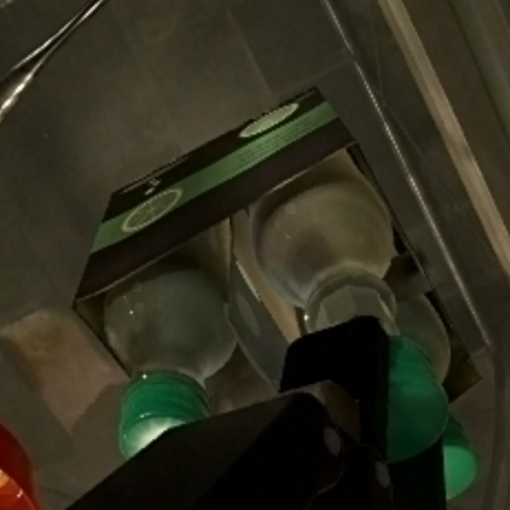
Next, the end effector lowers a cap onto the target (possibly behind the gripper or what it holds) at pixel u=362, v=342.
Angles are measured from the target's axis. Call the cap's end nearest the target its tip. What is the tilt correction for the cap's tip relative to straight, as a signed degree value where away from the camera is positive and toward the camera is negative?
+3.8°
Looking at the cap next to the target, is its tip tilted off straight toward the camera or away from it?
Its tip is tilted off toward the camera.
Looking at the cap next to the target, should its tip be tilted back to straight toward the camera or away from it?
Its tip should be tilted back away from the camera.
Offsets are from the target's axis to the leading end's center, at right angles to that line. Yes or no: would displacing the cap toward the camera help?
No
